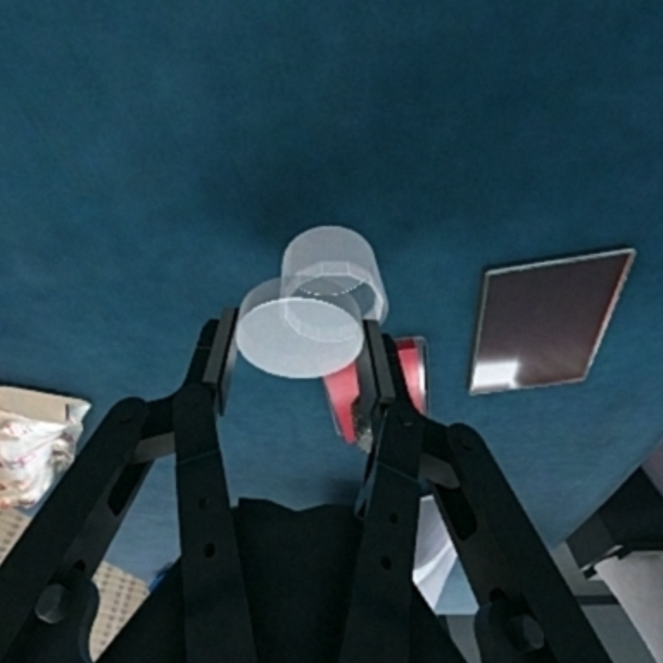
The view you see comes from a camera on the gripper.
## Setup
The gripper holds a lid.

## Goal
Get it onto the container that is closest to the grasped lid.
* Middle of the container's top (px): (333, 310)
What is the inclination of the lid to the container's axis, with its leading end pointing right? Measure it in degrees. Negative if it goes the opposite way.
+1
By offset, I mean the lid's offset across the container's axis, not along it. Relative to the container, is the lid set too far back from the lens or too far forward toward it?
Too far forward toward the lens, 4.7 mm.
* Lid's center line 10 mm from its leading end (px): (299, 338)
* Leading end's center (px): (299, 320)
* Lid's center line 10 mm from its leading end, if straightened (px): (299, 338)
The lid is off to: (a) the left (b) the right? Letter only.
a
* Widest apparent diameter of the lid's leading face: 121 px
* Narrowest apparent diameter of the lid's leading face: 81 px
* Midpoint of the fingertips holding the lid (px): (298, 332)
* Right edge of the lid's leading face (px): (360, 318)
